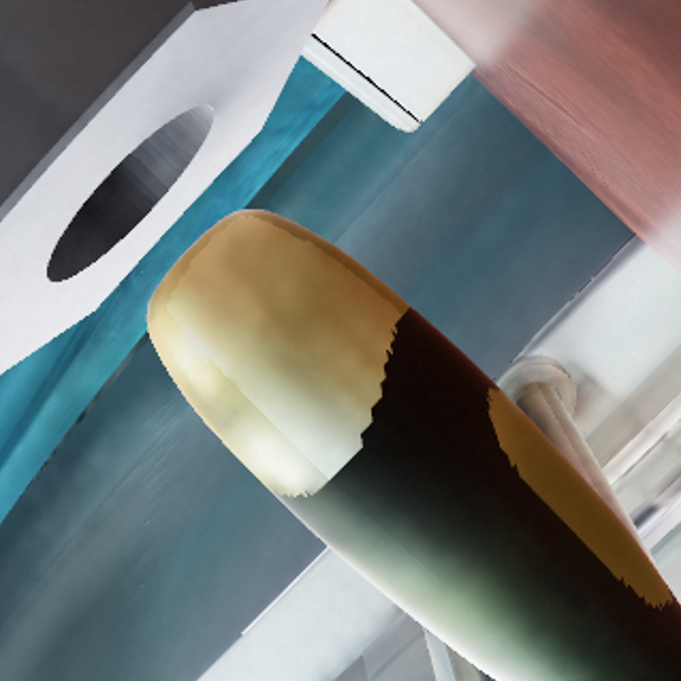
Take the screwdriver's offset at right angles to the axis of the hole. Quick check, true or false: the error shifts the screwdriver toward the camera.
False
